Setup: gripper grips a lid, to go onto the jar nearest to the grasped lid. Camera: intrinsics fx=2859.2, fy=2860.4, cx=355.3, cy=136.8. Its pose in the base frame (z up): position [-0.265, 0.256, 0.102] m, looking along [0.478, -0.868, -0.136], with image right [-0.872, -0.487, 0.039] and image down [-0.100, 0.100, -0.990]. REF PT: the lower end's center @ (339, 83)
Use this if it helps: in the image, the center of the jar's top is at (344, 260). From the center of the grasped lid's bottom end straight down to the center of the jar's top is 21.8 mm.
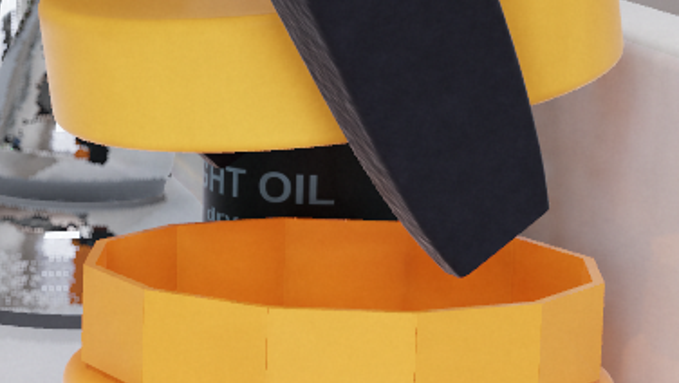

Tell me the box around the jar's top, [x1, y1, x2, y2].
[86, 216, 604, 312]

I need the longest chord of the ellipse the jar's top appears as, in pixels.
518

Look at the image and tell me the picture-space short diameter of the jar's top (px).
93

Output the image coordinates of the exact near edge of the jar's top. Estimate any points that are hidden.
(343, 311)

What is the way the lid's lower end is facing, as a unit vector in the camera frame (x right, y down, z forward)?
[0.12, 0.97, 0.22]

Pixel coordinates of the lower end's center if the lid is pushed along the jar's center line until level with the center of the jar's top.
(332, 249)

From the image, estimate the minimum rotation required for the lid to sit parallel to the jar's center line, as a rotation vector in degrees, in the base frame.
[8, -6, 0]

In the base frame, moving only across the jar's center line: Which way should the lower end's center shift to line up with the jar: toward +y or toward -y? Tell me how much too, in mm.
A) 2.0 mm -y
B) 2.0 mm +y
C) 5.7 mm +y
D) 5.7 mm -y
C

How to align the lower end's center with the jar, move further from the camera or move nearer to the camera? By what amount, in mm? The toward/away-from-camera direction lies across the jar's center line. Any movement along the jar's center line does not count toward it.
7.5 mm nearer

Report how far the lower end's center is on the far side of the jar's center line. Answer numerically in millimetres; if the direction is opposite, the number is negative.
7.5

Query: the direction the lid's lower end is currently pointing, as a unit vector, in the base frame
[-0.10, -0.15, -0.98]

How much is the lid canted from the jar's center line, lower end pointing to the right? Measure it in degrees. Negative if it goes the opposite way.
9

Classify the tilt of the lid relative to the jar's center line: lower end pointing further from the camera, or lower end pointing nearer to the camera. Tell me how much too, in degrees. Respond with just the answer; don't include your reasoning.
5 degrees further

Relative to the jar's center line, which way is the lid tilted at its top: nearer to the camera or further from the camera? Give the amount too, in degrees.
5 degrees nearer
